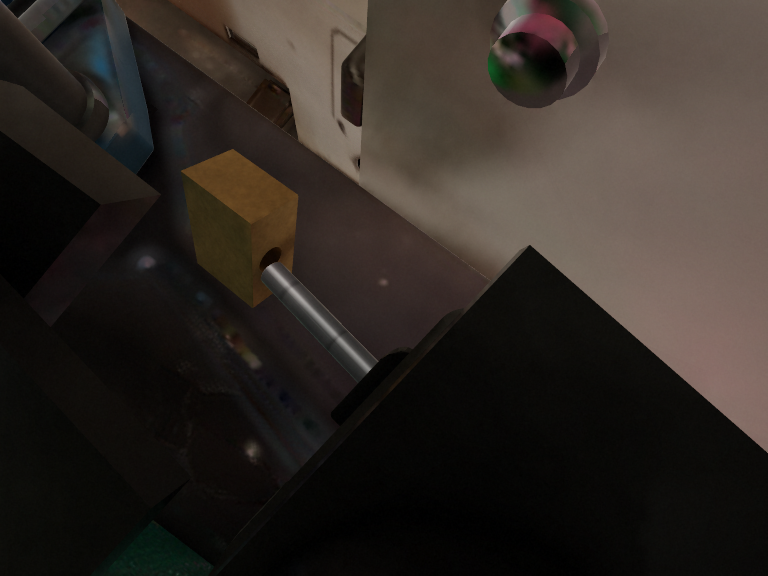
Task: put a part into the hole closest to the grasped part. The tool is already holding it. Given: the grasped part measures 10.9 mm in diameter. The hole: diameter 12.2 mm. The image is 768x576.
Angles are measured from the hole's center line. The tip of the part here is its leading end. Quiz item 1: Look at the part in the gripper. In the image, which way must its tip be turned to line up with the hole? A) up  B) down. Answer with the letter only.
B

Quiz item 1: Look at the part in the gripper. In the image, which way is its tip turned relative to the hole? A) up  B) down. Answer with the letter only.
A

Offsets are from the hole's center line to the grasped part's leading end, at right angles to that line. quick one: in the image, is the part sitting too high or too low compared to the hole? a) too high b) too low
b

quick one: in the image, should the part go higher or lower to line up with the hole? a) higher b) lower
a
